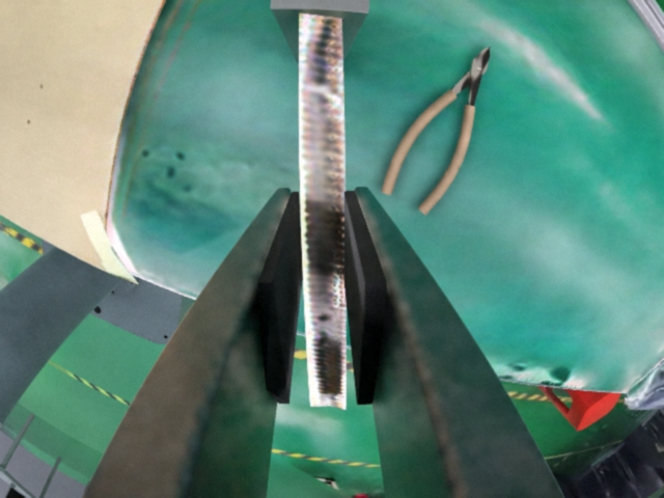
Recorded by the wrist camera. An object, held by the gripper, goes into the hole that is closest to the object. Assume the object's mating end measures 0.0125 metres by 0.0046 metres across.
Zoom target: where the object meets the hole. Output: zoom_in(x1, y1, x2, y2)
zoom_in(220, 0, 420, 200)
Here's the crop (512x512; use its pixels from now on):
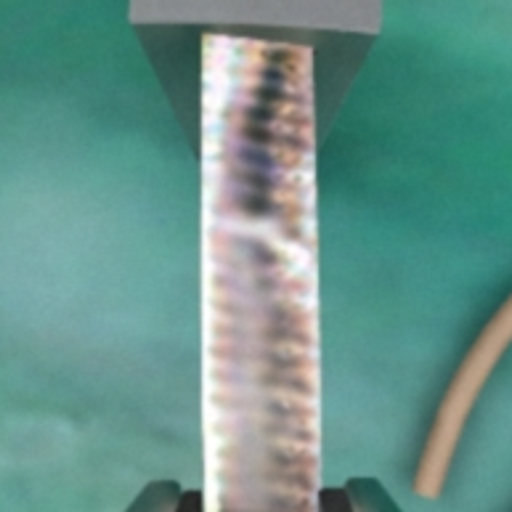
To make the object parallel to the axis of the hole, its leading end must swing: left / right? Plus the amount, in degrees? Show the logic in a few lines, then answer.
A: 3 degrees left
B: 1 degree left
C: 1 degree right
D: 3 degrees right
Leading end at (255, 41)
50 mm back along its center line: (257, 467)
If it were straight, that would be at (232, 459)
The difference has a component of 24.4 px right
At about 8.68 px/mm, that's 24.4 / 8.68 = 2.8 mm
Its rear end leans asin(2.8 / 50) = 3° that way, so its leading end points left
Final answer: D
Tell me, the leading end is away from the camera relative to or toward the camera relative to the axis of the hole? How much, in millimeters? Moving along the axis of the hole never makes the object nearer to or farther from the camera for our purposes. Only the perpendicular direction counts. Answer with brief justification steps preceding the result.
Leading end at (255, 41), hole at (259, 52)
Gap along the axis ≈ 0.9 mm
Pushed straight in, it lands at (256, 34)
Its miss has a component of 18.0 px toward the camera
Scale that way ≈ 2.39 px/mm
Offset = 18.0 / 2.39 = 7.5 mm
Final answer: toward, 7.5 mm
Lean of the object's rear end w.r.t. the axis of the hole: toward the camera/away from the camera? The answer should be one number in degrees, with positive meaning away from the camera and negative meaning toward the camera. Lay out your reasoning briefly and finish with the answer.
If it were straight, the object would be seen about 72° from end-on
It's seen about 66° from end-on
Its rear end leans 72 - 66 = 6° toward the camera, so its leading end points away from the camera
Final answer: -6
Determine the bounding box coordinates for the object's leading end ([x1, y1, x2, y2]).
[201, 33, 312, 50]
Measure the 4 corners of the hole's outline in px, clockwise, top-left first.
(202, 44), (316, 49), (313, 61), (205, 56)
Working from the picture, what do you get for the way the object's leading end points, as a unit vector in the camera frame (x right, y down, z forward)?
[0.00, -0.94, -0.34]
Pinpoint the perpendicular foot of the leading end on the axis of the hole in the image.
(259, 59)
